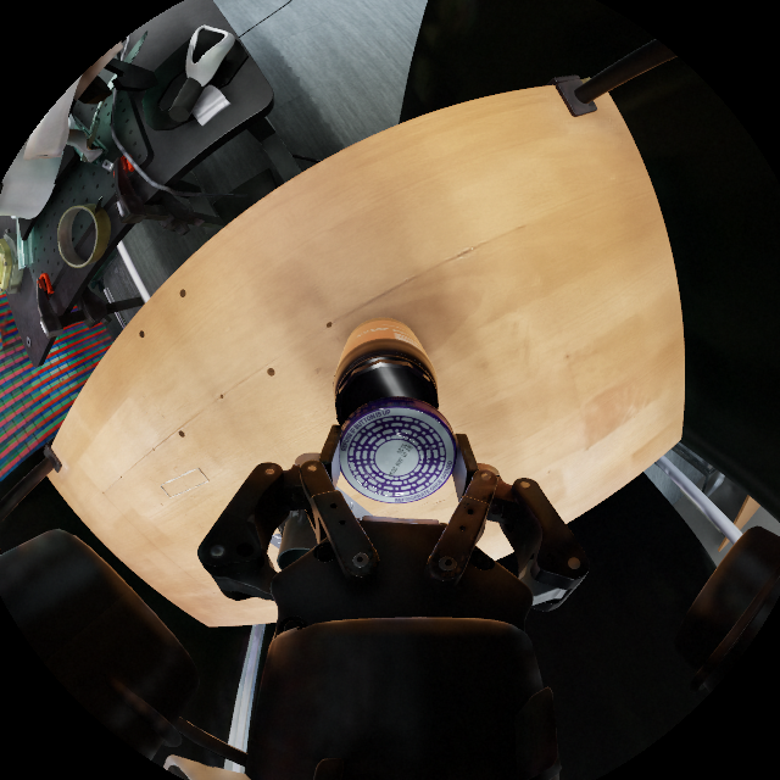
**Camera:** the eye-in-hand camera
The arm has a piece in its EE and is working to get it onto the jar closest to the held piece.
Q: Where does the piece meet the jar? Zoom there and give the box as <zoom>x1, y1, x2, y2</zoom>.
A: <zoom>260, 280, 520, 540</zoom>
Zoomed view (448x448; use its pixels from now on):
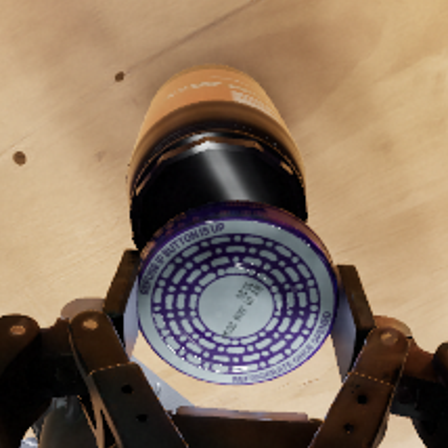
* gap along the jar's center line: 12.3 mm
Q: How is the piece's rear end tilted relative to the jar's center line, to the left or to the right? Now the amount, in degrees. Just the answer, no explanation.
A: 4 degrees left
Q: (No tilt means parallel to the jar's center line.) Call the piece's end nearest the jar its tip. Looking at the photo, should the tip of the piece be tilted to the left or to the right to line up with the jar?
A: To the left.
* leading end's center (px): (235, 293)
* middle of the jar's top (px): (220, 227)
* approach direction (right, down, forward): [-0.05, -0.38, 0.92]
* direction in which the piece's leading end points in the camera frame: [0.01, -0.36, 0.93]
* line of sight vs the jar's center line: 27 degrees
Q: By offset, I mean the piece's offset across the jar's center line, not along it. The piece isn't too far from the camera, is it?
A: Yes, it is.
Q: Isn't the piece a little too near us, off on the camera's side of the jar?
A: No
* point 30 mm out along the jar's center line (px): (224, 275)
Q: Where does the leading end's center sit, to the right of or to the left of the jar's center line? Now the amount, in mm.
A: 2.7 mm right
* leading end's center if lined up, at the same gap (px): (221, 245)
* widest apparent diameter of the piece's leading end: 201 px
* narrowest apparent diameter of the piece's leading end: 171 px
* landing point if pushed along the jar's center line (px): (233, 274)
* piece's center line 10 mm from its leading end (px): (235, 310)
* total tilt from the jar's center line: 4 degrees
